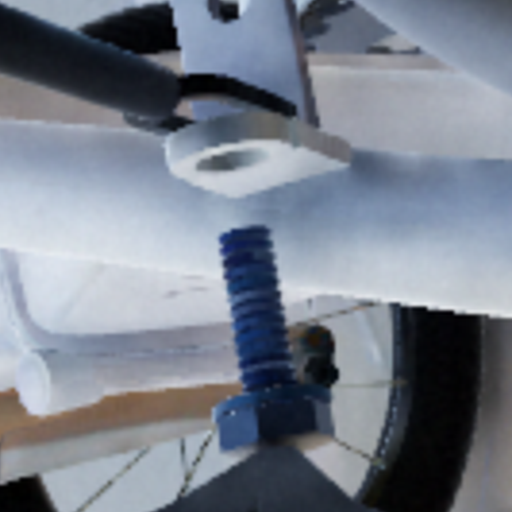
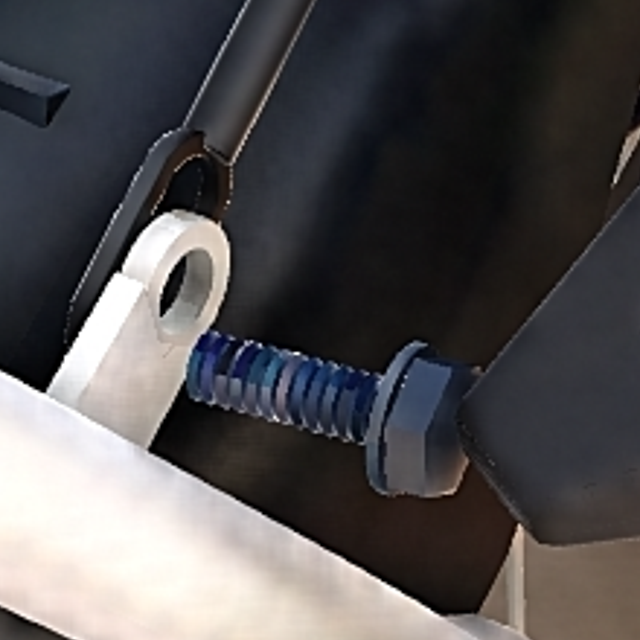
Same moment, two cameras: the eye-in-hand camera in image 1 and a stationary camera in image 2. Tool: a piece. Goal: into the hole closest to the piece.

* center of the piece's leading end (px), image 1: (244, 236)
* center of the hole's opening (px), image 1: (231, 160)
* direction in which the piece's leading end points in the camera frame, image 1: [-0.17, -0.96, 0.20]
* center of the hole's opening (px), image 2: (186, 291)
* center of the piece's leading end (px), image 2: (203, 365)
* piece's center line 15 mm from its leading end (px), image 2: (375, 411)
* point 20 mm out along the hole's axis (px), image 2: (396, 370)
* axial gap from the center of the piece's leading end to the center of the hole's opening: 6.1 mm
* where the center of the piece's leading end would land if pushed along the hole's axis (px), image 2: (141, 341)
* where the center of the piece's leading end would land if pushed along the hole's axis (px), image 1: (233, 177)

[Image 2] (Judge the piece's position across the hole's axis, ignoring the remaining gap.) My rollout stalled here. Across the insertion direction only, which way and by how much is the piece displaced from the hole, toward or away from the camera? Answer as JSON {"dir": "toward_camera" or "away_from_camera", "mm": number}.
{"dir": "toward_camera", "mm": 4.0}

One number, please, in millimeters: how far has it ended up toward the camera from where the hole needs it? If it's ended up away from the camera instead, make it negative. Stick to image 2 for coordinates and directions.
+4.0 mm

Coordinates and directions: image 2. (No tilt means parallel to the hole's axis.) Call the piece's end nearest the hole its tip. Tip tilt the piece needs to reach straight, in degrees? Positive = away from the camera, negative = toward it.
+3.7°

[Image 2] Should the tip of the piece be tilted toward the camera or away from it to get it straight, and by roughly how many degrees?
Away from the camera, 3.7°

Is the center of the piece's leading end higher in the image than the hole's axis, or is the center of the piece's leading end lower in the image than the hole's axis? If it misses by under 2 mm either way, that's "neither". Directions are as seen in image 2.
lower

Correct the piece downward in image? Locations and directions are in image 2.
No

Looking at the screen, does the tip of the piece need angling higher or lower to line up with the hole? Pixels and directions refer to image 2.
Higher

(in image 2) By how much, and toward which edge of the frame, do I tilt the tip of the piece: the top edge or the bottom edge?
5.6° toward the top edge

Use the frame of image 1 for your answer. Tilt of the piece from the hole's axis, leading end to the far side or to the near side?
far side

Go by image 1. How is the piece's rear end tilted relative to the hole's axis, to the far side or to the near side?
near side
